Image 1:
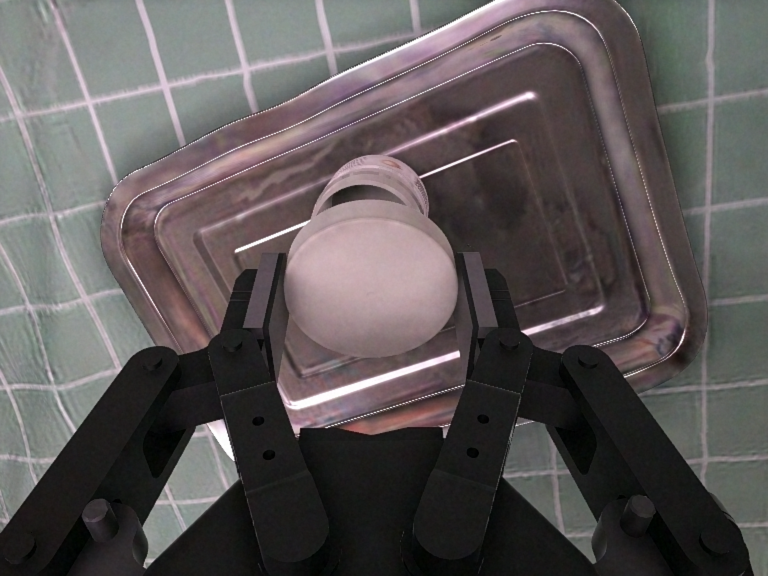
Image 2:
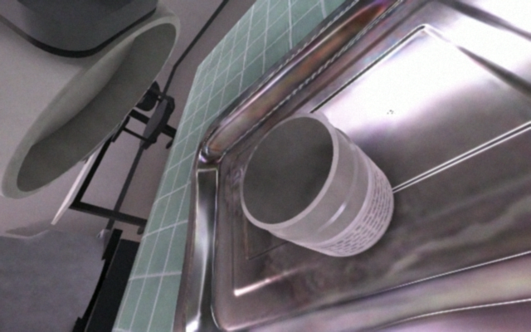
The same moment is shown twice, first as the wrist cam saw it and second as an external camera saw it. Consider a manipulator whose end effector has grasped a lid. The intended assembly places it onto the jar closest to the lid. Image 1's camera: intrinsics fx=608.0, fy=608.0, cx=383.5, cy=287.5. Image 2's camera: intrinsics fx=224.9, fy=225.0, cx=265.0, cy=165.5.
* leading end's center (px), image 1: x=371, y=273
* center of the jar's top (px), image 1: x=365, y=236
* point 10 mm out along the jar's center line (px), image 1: x=361, y=244
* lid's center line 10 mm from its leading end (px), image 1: x=371, y=292
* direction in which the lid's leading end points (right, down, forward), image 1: [-0.01, -0.60, 0.80]
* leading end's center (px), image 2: x=111, y=106
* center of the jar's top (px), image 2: x=281, y=166
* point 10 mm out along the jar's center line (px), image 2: x=262, y=154
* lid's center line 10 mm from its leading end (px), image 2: x=69, y=76
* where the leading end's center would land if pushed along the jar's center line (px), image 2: x=261, y=184
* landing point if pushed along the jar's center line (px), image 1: x=386, y=222

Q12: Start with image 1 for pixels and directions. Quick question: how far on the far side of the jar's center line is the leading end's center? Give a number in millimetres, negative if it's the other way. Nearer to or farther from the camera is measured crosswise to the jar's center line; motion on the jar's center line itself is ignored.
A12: -8

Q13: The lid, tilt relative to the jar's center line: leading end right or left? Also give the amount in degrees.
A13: 10° left

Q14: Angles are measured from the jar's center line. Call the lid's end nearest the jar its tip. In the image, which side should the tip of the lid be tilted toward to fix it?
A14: Right

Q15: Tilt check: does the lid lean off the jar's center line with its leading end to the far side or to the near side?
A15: near side

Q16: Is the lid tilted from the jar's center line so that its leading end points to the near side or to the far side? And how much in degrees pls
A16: 11° to the near side

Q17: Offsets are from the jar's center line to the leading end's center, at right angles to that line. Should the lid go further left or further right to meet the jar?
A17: left

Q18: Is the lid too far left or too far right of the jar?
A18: right
